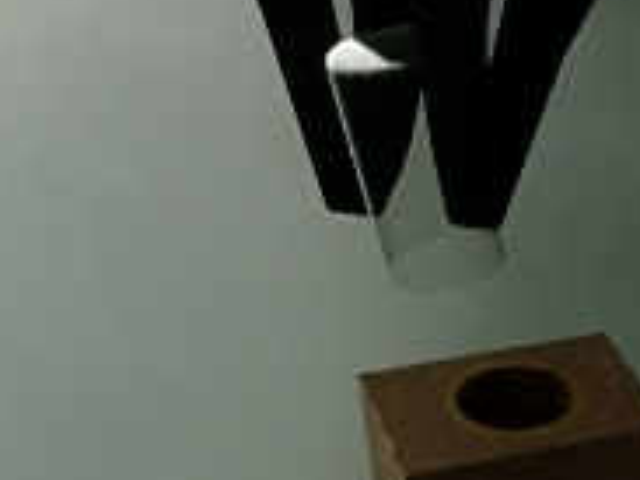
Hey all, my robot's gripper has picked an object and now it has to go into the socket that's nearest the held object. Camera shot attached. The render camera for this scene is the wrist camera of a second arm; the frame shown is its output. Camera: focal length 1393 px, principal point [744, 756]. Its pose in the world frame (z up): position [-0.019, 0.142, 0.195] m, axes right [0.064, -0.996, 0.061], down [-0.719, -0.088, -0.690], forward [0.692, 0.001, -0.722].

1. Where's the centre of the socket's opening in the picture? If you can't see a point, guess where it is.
[514, 397]

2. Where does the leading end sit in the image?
[446, 263]

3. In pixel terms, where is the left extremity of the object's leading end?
[387, 274]

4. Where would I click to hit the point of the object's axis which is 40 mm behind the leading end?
[390, 51]

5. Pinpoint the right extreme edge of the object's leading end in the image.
[505, 253]

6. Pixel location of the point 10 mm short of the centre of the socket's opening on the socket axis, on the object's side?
[512, 354]

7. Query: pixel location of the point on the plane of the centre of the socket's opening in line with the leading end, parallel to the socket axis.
[458, 382]

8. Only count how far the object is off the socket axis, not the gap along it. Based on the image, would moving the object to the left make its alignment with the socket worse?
Yes

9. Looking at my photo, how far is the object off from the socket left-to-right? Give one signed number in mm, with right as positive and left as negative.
-11 mm

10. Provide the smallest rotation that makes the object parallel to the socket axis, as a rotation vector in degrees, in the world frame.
[9, 1, 0]

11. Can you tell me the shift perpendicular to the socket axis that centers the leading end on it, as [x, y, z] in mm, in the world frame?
[-3.6, -12.7, 0.0]

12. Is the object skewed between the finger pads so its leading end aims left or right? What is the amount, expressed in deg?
0°

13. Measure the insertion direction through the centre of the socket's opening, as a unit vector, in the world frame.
[0.00, 0.00, -1.00]

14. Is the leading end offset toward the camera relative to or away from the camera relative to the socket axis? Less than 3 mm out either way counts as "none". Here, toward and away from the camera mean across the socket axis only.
Away

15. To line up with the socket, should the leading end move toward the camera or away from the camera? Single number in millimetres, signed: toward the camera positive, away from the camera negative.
6

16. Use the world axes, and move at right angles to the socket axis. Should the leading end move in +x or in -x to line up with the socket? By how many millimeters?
-x, 4 mm

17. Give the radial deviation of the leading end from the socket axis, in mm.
13 mm
